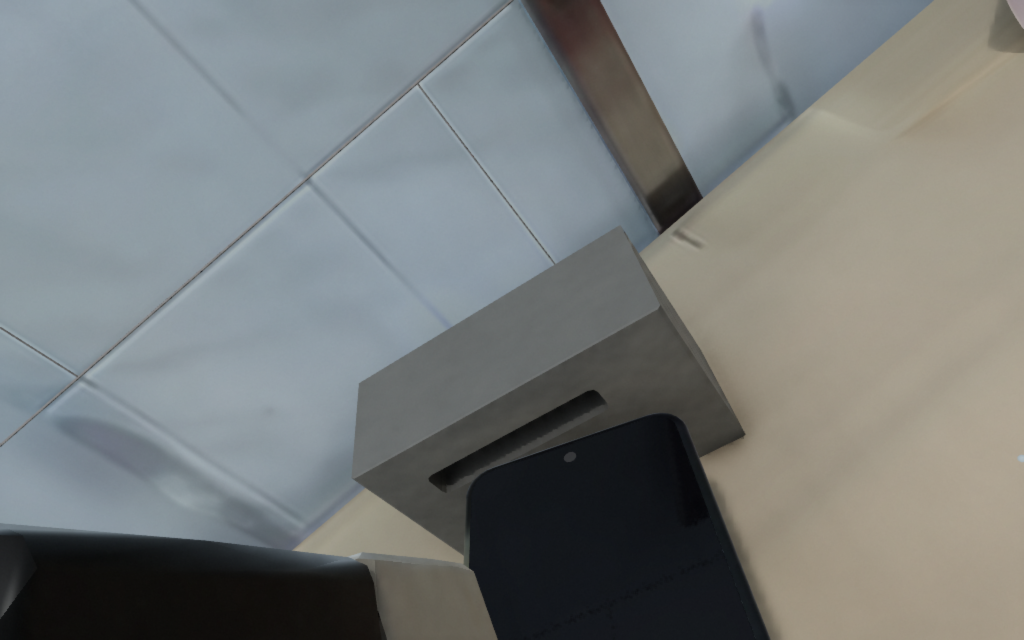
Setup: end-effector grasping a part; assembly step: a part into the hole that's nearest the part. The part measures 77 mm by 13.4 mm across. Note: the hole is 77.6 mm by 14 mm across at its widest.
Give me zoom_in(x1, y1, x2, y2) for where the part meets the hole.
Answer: zoom_in(360, 150, 850, 640)
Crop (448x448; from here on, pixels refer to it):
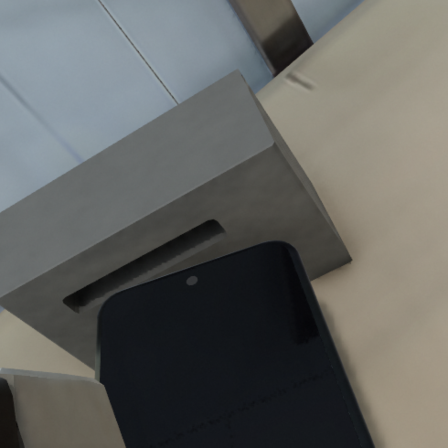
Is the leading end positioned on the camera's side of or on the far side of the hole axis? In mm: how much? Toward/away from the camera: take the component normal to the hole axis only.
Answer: Camera's side, 18 mm
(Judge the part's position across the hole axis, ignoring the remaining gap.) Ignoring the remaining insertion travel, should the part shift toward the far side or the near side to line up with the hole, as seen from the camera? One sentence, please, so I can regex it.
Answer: It should shift toward the far side.
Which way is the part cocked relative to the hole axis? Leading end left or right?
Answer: Right
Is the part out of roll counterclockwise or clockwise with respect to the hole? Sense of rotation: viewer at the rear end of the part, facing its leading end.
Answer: Clockwise
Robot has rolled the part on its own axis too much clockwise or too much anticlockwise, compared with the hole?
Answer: clockwise
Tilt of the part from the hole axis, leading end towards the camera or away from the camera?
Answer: Away
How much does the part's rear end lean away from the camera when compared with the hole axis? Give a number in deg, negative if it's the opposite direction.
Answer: -8.2
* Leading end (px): x=195, y=276
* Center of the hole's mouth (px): x=142, y=268
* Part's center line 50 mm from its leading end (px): x=214, y=389
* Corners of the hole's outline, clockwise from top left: x=59, y=300, x=213, y=217, x=229, y=235, x=78, y=315
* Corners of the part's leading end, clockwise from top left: x=107, y=292, x=277, y=235, x=286, y=258, x=120, y=314
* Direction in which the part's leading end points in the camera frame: [-0.03, -0.52, 0.85]
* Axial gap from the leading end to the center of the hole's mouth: 24 mm
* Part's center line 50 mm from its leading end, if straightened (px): x=227, y=401
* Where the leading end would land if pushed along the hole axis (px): x=184, y=230
